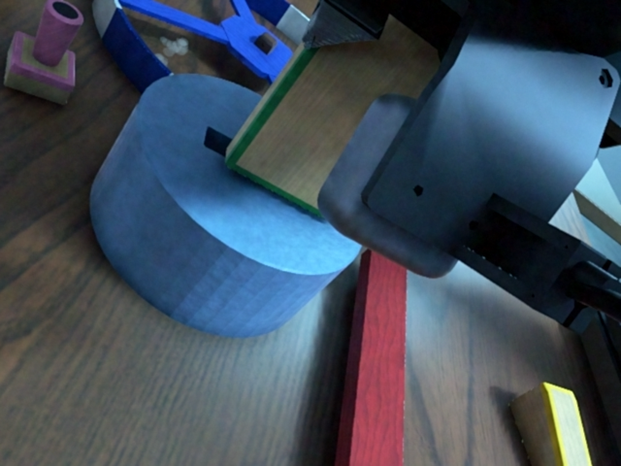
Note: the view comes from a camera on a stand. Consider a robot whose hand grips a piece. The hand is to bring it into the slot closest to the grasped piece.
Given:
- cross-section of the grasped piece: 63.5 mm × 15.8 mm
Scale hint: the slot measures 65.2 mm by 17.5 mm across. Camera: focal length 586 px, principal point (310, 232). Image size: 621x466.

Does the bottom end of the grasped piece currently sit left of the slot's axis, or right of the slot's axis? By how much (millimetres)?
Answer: right, 14.0 mm
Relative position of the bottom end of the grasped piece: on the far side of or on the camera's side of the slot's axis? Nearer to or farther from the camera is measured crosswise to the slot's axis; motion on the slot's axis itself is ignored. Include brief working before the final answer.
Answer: Leading end at (280, 187), slot at (262, 165)
Gap along the axis ≈ 2.6 mm
Pushed straight in, it lands at (277, 190)
Its miss has a component of 9.6 px towards the camera
Scale that way ≈ 1.05 px/mm
Offset = 9.6 / 1.05 = 9.1 mm
Answer: camera's side
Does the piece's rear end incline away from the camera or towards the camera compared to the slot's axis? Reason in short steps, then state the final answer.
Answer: Leading end at (280, 187)
50 mm back along its center line: (340, 111)
If it were straight, that would be at (340, 115)
The difference has a component of 3.2 px away from the camera
At about 0.88 px/mm, that's 3.2 / 0.88 = 3.6 mm
Its rear end leans asin(3.6 / 50) = 4° that way, so its leading end points towards the camera
Answer: away
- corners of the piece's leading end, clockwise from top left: (225, 148), (330, 206), (332, 224), (223, 166)
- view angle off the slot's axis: 58°
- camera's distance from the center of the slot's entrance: 30.2 cm
